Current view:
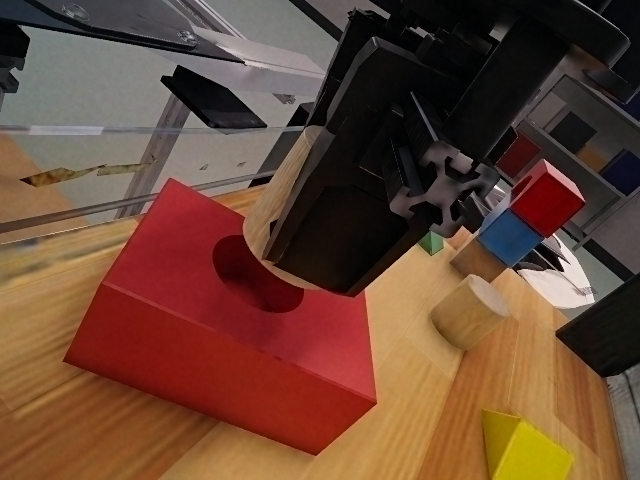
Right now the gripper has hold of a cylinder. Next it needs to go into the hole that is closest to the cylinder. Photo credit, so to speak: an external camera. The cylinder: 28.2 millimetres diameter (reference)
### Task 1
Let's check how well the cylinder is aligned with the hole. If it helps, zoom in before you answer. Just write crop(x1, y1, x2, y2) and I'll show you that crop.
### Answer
crop(100, 180, 380, 460)
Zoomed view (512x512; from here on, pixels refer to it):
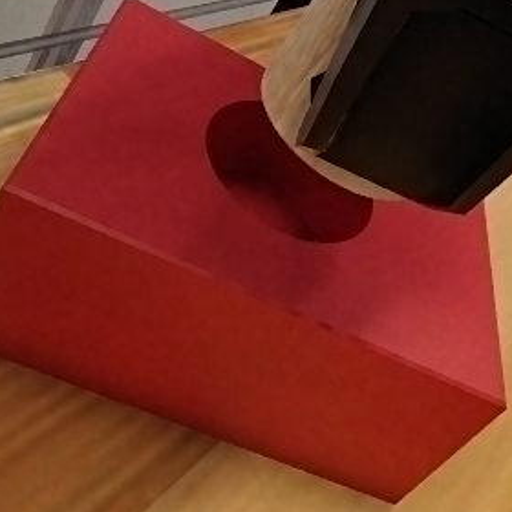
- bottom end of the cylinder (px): [347, 126]
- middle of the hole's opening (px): [293, 167]
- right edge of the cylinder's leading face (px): [425, 184]
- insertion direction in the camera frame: [-0.54, 0.69, 0.47]
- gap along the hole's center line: 18.0 mm
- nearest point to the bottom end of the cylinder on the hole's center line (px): [349, 90]
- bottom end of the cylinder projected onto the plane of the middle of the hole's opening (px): [287, 206]
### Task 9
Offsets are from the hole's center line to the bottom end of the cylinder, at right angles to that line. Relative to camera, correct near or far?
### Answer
Far
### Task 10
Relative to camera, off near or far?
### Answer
Near
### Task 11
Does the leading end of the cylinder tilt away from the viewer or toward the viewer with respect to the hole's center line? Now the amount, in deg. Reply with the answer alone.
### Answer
toward, 1°
